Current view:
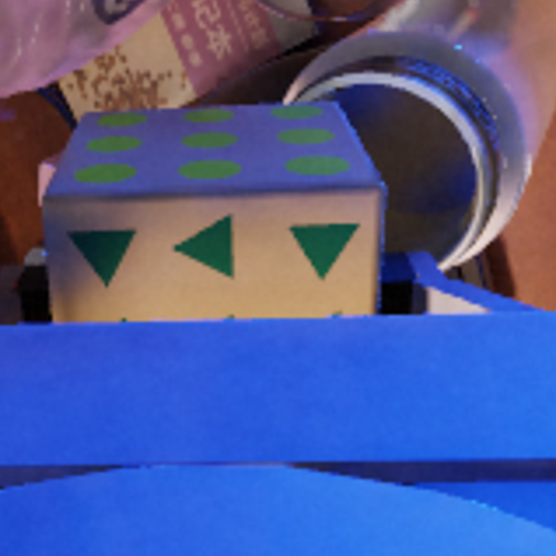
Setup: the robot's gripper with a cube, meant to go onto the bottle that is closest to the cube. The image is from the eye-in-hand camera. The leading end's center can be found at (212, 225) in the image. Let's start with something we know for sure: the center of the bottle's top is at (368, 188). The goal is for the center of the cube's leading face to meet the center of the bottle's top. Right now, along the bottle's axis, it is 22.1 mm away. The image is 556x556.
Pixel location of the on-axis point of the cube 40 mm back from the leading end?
(213, 300)
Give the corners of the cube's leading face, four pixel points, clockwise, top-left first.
(81, 110), (338, 99), (330, 328), (102, 334)
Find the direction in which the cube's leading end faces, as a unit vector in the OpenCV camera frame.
[0.05, -0.44, 0.90]
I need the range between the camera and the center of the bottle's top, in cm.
21.2 cm
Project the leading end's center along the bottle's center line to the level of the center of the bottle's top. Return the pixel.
(247, 194)
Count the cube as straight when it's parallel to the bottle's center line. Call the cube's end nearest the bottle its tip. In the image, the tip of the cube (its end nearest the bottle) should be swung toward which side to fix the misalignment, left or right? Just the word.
right
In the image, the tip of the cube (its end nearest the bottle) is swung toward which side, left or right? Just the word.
left
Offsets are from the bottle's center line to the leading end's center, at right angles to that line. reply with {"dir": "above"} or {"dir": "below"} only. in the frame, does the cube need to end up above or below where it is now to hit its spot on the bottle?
{"dir": "above"}
